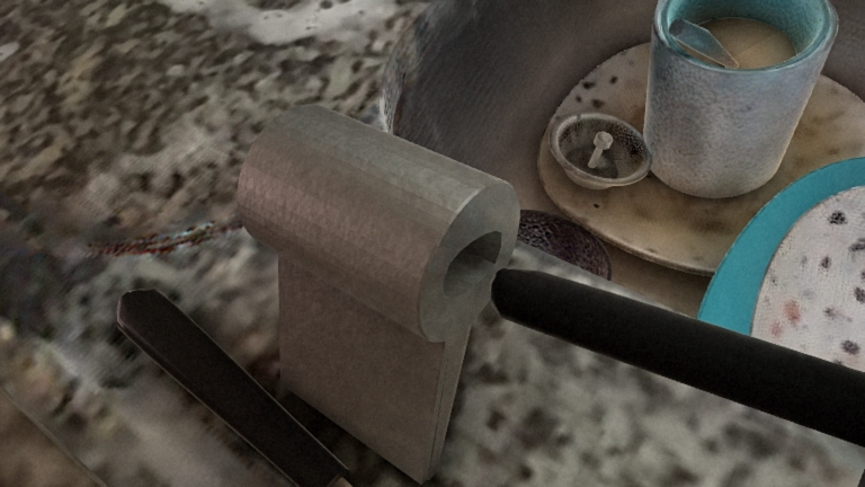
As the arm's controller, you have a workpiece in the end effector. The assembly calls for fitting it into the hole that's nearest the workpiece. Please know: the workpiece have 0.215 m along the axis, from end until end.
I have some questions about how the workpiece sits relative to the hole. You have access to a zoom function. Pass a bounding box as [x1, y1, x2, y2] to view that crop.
[425, 47, 865, 487]
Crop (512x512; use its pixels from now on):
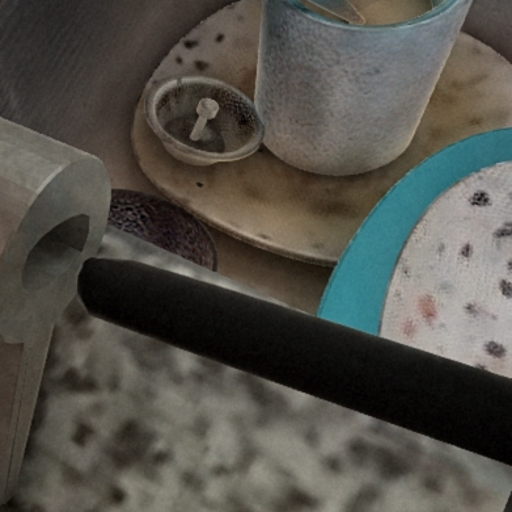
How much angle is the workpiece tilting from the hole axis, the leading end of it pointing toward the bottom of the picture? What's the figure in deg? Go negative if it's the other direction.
6.9
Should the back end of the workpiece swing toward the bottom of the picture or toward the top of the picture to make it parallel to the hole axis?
down
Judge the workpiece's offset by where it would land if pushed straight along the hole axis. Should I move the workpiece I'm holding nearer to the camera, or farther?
I should move it nearer.
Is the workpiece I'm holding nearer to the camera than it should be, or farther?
It's farther than it should be.
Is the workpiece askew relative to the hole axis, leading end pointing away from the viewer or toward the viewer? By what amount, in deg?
away, 13.5 deg
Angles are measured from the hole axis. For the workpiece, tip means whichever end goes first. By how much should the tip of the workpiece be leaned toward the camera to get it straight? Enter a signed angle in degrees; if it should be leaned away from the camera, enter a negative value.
13.5°
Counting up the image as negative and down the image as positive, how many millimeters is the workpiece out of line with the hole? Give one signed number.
+2 mm
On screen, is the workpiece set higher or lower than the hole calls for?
lower
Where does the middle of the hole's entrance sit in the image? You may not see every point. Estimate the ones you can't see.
(57, 252)
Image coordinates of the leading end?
(88, 278)
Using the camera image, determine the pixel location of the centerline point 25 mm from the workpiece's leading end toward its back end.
(210, 319)
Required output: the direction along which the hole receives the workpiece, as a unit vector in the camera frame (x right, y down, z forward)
[-0.79, -0.39, 0.47]
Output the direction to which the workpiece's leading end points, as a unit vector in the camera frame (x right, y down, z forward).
[-0.72, -0.22, 0.66]
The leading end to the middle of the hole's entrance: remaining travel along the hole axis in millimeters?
5 mm
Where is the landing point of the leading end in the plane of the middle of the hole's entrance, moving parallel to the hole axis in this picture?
(66, 267)
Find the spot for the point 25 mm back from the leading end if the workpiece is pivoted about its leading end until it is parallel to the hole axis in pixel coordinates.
(213, 341)
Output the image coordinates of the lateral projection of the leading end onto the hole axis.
(80, 264)
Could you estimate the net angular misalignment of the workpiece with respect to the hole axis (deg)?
15.1 deg
